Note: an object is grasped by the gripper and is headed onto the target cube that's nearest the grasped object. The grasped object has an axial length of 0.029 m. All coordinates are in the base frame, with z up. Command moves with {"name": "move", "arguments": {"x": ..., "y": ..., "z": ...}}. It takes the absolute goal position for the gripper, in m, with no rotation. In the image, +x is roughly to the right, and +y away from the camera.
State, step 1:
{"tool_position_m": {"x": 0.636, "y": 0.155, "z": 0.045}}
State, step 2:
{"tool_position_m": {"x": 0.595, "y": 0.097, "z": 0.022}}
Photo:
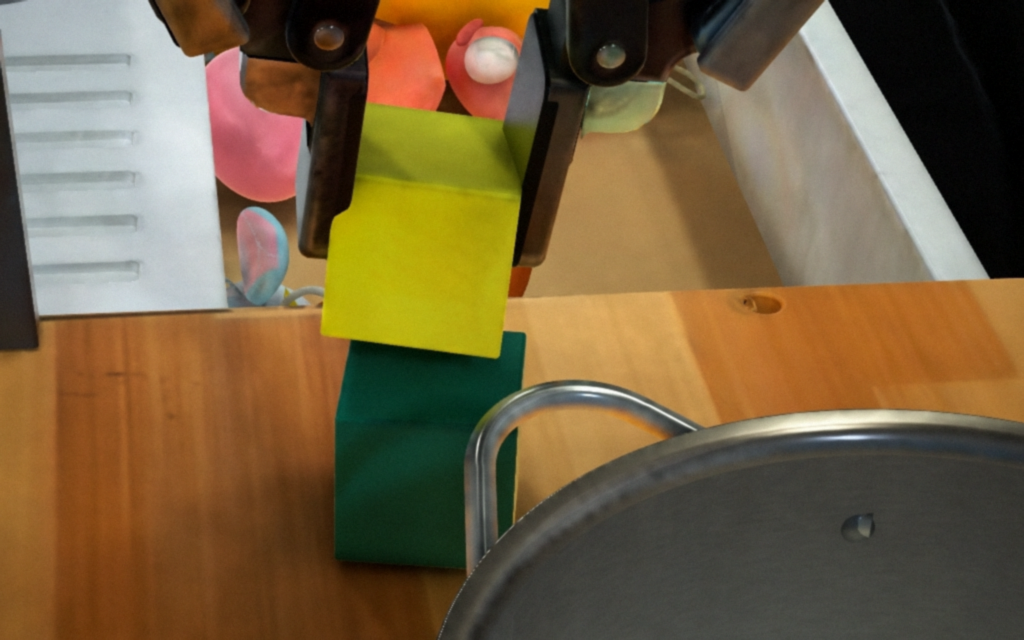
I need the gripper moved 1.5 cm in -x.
{"name": "move", "arguments": {"x": 0.580, "y": 0.097, "z": 0.022}}
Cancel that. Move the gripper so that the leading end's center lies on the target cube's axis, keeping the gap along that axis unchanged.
{"name": "move", "arguments": {"x": 0.598, "y": 0.089, "z": 0.022}}
